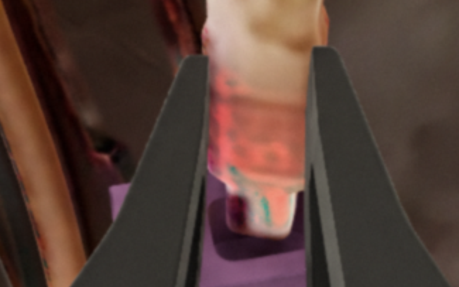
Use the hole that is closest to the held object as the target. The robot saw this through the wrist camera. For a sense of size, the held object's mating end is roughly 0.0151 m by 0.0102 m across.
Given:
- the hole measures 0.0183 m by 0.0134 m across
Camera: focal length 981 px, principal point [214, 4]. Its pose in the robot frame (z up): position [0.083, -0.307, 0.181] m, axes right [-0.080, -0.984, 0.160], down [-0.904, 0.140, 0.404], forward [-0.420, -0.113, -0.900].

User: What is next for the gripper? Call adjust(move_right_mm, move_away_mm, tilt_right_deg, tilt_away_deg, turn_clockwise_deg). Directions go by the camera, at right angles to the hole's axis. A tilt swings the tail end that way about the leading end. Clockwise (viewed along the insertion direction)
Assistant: adjust(0.2, 0.1, 0, 0, -24)

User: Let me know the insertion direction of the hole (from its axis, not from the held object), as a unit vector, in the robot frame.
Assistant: [-0.96, 0.00, -0.28]

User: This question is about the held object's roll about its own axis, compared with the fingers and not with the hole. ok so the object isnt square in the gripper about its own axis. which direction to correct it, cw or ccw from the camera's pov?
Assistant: ccw

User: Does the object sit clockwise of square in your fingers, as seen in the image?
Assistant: Yes

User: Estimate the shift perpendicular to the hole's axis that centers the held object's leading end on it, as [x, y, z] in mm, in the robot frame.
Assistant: [0.0, -0.2, -0.1]

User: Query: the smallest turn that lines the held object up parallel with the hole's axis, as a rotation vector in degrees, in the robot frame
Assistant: [0, 0, 0]

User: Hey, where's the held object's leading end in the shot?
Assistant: [261, 212]

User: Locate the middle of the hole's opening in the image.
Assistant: [262, 222]

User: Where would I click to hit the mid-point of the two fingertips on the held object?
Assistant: [258, 73]

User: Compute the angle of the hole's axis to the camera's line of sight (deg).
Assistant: 36.4°

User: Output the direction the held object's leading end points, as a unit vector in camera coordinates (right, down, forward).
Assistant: [0.03, 0.75, 0.66]

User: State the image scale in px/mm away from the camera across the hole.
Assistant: 4.8

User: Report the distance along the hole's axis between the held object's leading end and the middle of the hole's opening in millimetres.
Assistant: 3.0 mm

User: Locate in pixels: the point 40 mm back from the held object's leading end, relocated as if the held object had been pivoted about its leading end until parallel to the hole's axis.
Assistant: [261, 40]

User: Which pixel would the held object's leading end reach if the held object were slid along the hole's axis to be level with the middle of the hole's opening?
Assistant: [261, 223]

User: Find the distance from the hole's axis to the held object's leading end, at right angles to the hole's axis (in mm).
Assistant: 0.2 mm
